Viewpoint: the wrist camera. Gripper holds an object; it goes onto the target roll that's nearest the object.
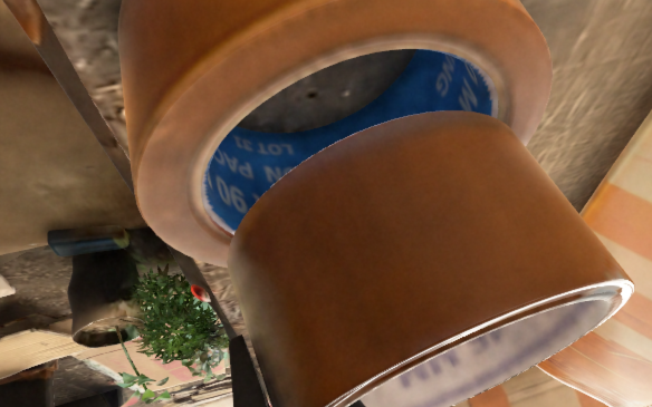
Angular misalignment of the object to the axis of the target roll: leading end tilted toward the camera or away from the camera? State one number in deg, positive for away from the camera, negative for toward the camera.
1

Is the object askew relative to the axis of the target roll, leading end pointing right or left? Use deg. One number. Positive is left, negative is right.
4

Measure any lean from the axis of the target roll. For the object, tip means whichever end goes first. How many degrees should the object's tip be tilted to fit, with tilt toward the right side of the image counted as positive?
4°

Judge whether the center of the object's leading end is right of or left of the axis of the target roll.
right

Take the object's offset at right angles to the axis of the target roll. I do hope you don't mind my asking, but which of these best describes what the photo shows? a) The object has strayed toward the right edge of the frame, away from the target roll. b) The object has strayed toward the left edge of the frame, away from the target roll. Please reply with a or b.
a

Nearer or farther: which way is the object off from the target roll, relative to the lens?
Farther

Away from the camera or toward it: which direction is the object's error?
Away from the camera.

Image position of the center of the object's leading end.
[379, 225]

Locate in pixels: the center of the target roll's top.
[356, 172]

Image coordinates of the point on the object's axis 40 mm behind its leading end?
[442, 354]

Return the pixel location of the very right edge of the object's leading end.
[521, 160]

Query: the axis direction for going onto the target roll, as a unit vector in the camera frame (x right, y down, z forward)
[-0.30, -0.83, 0.46]

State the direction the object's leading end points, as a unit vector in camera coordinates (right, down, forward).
[-0.36, -0.80, 0.48]

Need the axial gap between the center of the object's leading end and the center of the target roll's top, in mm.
7.2 mm

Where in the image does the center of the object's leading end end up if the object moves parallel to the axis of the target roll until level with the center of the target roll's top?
[371, 205]

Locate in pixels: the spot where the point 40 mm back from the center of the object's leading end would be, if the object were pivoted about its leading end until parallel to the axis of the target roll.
[432, 359]
